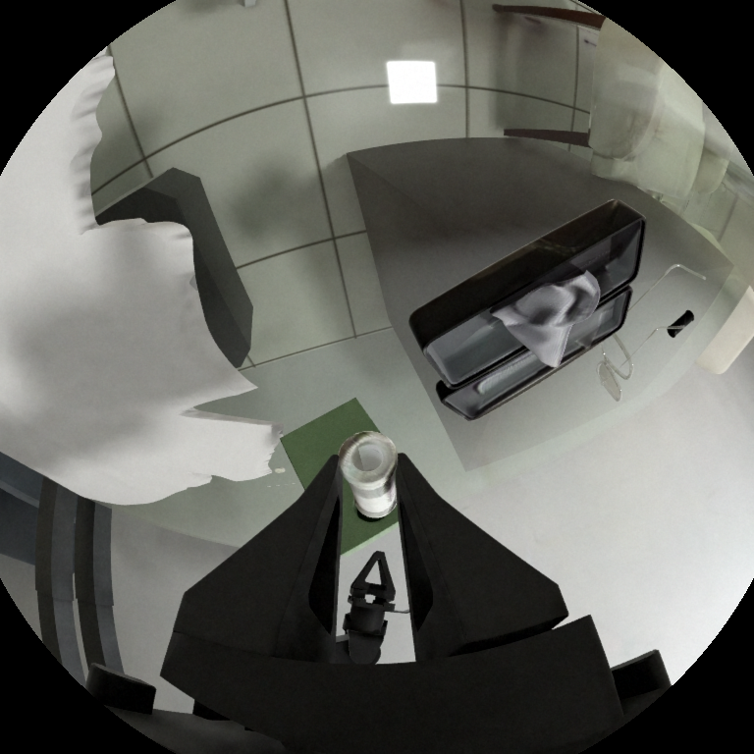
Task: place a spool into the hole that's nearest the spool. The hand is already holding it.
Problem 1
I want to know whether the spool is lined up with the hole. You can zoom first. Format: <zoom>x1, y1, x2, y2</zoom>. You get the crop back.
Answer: <zoom>310, 450, 440, 580</zoom>
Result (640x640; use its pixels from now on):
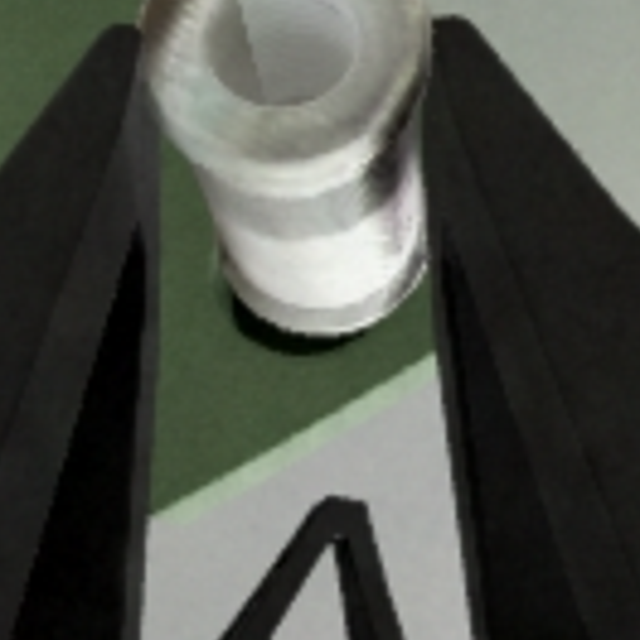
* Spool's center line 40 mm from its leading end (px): [286, 87]
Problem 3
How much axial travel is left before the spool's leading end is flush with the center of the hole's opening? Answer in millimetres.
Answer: Unclear from nearly end-on: about 34 to 54 mm. A look from the side would help.
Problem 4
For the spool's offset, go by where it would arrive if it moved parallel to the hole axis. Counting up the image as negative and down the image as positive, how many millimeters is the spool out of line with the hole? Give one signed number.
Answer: +4.4 mm
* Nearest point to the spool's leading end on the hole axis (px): [276, 194]
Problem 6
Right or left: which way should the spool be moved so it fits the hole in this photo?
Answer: left
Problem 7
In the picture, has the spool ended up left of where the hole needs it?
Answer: No
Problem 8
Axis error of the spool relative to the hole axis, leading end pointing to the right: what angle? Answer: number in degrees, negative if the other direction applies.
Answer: +1
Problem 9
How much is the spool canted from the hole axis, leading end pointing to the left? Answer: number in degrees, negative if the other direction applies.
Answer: -1
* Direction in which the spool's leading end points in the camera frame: [0.07, 0.64, 0.76]
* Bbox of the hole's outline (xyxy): [210, 180, 396, 355]
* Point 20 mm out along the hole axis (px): [289, 231]
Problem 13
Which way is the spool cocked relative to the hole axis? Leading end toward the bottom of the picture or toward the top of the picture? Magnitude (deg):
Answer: Down, 4°
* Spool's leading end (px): [324, 235]
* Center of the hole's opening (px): [302, 267]
